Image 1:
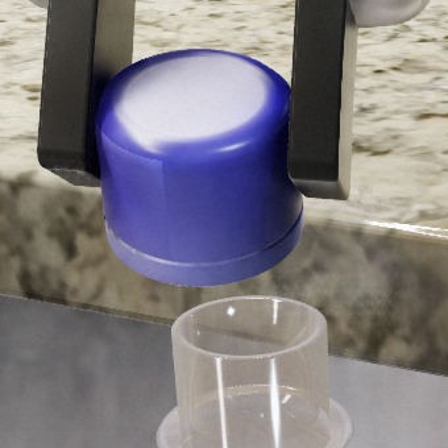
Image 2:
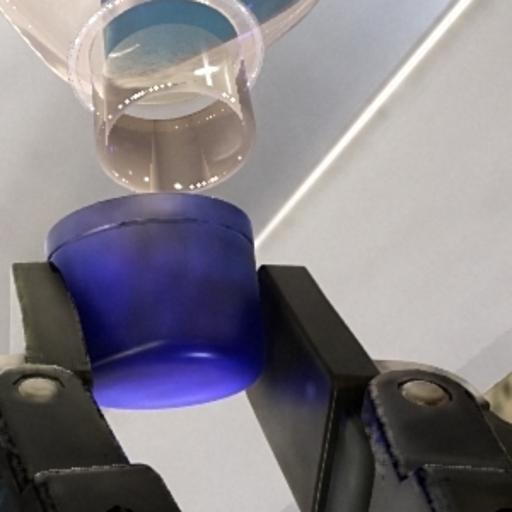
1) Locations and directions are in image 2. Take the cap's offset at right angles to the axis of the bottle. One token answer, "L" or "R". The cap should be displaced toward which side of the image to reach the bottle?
R
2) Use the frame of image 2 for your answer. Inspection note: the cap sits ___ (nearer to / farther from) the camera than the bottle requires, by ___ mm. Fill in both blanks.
Farther from, 1 mm
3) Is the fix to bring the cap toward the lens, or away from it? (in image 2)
Toward the lens, 1 mm.
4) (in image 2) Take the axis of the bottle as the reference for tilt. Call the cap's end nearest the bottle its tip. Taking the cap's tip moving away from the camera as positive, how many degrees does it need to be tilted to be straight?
17°
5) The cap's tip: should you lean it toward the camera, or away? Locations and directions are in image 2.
away
